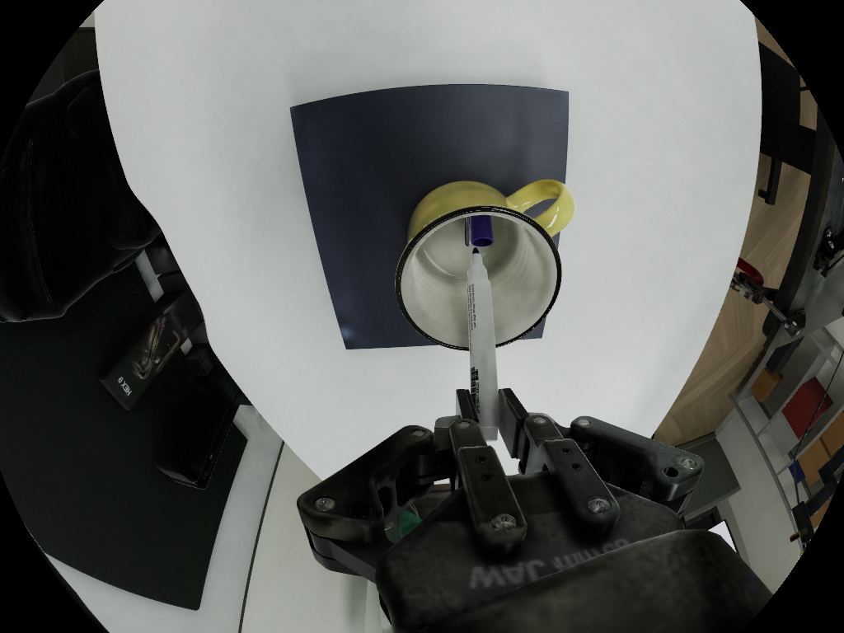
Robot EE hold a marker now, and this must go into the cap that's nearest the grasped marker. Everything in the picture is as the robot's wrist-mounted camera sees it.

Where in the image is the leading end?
x=475, y=247
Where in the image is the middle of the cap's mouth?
x=482, y=242
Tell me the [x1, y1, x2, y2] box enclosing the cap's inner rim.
[472, 238, 492, 246]
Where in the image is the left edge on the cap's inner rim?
x=472, y=243
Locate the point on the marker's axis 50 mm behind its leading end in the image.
x=480, y=315
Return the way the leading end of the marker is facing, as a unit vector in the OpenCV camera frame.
[0.03, -0.90, 0.44]
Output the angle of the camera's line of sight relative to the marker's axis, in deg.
52°
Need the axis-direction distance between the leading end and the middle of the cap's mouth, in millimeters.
4.9 mm
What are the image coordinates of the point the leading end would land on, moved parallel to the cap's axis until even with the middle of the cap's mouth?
x=474, y=241
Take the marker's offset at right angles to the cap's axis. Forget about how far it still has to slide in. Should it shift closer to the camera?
No
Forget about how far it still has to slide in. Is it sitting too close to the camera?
Yes
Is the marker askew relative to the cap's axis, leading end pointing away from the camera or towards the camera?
Away
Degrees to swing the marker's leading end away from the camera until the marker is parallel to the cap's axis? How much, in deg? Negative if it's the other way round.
-15
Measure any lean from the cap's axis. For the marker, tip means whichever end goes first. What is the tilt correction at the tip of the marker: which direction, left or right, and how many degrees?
Right, 2°
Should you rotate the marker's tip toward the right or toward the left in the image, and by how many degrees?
Toward the right, 2°
